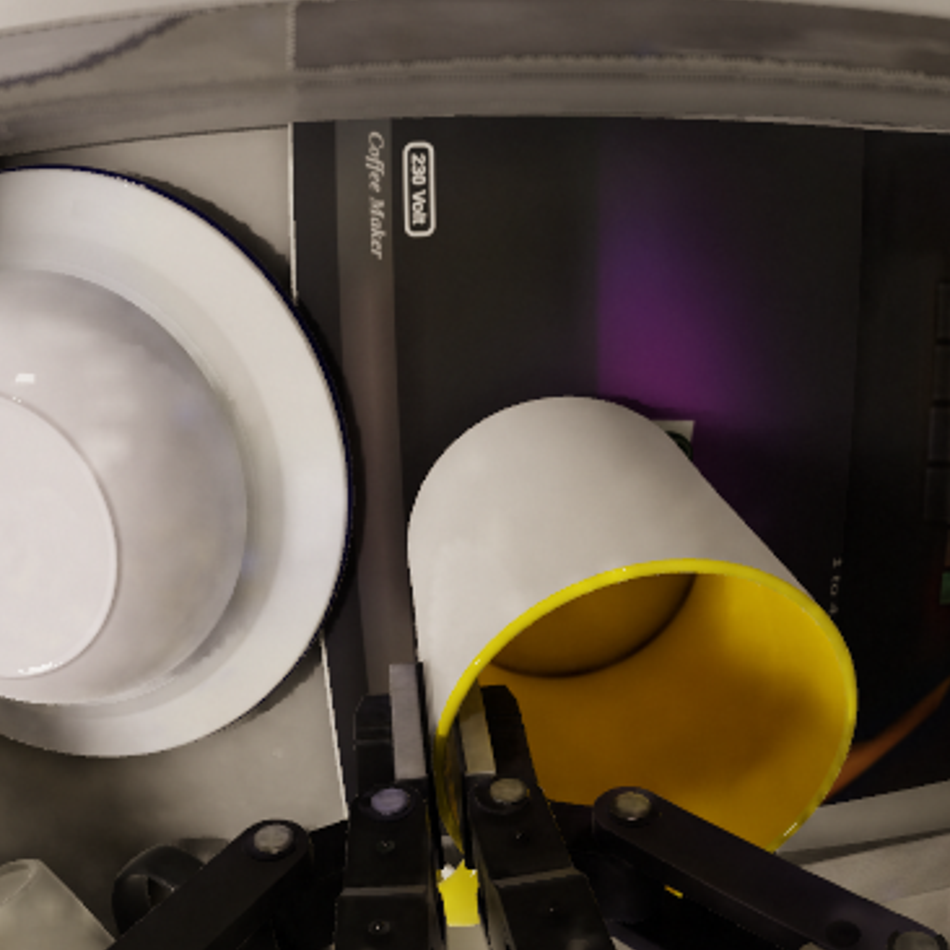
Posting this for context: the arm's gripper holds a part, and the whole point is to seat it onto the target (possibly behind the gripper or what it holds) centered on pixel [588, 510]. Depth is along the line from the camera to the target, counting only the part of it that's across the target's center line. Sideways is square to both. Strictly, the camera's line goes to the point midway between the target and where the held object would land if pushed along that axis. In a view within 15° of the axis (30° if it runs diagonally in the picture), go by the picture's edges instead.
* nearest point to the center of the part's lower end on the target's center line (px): x=592, y=517
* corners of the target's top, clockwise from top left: x=286, y=121, x=865, y=126, x=817, y=795, x=347, y=841
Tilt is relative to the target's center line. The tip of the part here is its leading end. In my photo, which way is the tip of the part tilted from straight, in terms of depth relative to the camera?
Toward the camera
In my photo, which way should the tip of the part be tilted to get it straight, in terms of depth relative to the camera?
Away from the camera
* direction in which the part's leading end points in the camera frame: [-0.23, -0.35, 0.91]
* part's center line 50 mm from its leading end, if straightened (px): x=589, y=616
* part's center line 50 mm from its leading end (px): x=599, y=633
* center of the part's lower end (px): x=558, y=538
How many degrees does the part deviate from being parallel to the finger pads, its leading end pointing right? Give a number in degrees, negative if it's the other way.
-1
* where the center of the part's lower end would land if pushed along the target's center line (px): x=555, y=530
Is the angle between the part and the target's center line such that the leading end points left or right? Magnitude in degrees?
left, 1 deg
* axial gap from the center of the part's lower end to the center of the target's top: 0.61 cm
